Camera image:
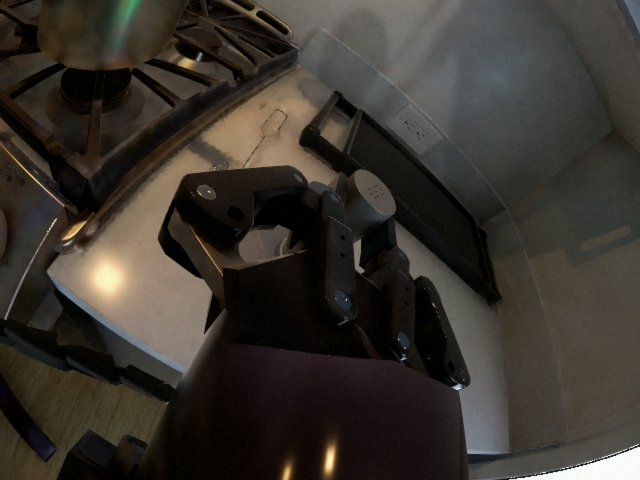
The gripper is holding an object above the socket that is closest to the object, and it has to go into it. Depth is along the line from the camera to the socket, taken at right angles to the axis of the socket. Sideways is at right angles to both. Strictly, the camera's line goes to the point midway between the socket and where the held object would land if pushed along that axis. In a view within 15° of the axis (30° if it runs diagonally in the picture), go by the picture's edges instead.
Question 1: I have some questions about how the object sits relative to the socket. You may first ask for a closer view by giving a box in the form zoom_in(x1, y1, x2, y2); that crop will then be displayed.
zoom_in(240, 160, 420, 340)
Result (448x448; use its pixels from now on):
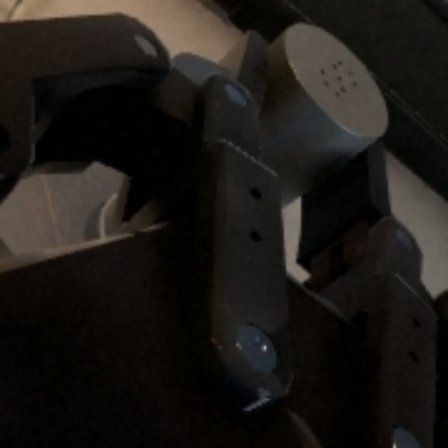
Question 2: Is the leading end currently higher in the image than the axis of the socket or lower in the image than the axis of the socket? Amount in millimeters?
0.3 mm lower
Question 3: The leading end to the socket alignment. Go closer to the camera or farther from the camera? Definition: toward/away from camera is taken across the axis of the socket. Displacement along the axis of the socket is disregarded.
Farther
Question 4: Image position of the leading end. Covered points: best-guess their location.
(147, 241)
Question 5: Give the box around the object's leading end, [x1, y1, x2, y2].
[97, 192, 193, 292]
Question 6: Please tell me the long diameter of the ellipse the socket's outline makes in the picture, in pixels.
116
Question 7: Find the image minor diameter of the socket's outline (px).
86
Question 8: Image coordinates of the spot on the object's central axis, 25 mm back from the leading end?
(197, 199)
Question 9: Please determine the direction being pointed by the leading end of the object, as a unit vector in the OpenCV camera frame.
[-0.58, 0.49, 0.65]
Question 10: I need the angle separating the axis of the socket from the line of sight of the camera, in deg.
42
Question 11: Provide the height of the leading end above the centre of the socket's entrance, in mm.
9.5
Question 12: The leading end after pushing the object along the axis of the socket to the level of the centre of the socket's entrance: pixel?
(130, 255)
